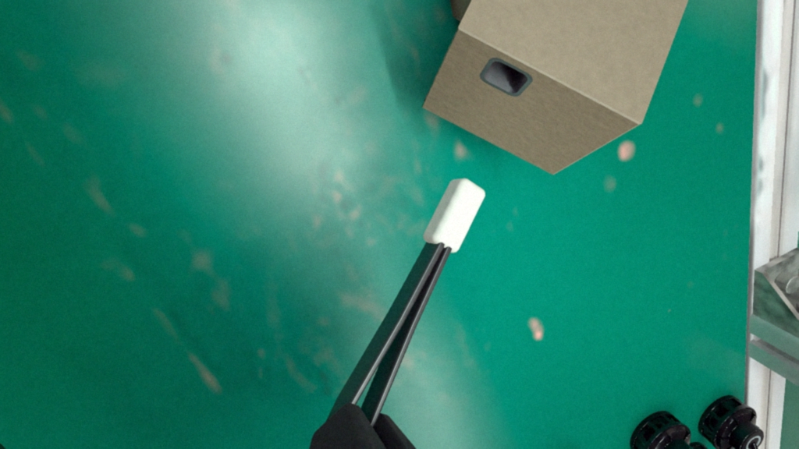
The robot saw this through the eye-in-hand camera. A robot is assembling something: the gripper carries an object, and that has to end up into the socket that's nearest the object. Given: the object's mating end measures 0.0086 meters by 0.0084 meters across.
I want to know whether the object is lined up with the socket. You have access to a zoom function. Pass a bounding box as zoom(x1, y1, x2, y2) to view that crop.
zoom(320, 0, 620, 300)
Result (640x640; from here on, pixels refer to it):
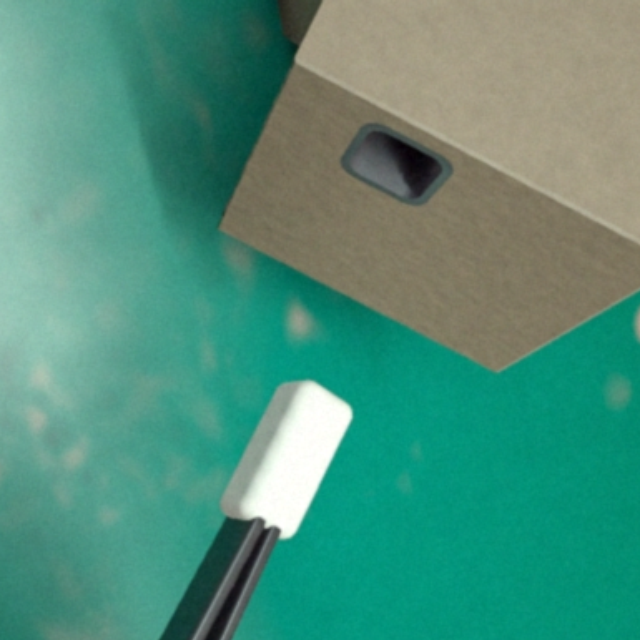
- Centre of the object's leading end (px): x=318, y=393
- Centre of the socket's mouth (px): x=394, y=166
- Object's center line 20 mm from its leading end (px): x=248, y=533
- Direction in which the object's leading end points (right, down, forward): [0.46, -0.88, 0.15]
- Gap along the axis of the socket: 30.7 mm
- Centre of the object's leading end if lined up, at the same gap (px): x=299, y=371
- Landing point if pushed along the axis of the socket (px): x=410, y=192
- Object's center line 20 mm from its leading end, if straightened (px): x=254, y=534
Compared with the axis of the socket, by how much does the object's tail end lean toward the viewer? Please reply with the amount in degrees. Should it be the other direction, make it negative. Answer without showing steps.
-4
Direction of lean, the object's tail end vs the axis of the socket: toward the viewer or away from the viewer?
Away
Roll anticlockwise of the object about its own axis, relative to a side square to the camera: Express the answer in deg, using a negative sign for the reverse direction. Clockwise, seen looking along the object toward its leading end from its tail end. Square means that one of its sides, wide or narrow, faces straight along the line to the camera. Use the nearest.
-25
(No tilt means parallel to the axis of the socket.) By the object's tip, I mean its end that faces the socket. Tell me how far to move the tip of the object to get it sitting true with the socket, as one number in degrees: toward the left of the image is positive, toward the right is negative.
2°
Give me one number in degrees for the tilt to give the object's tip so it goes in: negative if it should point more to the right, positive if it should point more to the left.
+2°
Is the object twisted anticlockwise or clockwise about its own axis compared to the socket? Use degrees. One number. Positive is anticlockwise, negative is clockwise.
-17
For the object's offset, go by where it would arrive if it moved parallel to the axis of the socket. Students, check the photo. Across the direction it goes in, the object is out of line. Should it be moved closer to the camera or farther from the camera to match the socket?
Closer
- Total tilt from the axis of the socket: 4°
